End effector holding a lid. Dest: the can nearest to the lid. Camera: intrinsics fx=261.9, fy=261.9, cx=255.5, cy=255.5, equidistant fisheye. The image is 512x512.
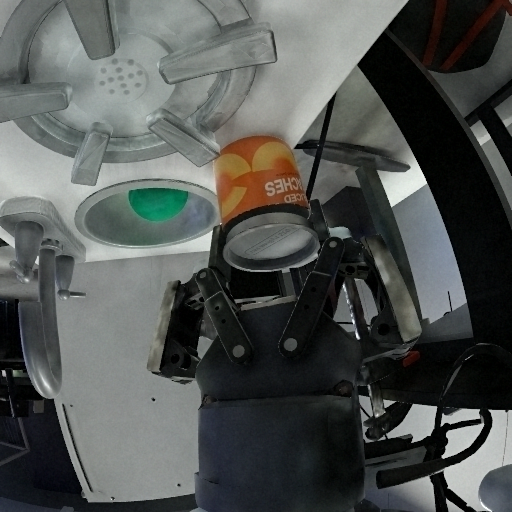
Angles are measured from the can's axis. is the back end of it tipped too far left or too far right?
left

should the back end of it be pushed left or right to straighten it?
right

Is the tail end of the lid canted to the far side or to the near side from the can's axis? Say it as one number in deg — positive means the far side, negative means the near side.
-13
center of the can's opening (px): (267, 223)
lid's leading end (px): (270, 239)
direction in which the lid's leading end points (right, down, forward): [-0.11, -0.89, 0.45]
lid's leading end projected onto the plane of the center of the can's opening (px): (266, 220)
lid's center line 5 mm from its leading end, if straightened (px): (272, 246)
